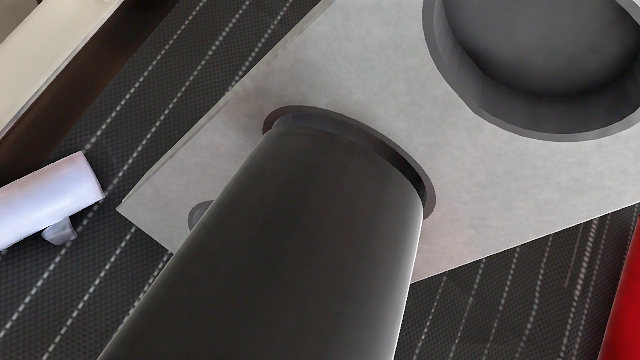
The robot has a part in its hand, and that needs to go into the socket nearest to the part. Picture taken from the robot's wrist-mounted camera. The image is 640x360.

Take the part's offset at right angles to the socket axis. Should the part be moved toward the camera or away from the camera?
away from the camera

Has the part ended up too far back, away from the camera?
No

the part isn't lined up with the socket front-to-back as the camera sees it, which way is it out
forward, toward the camera
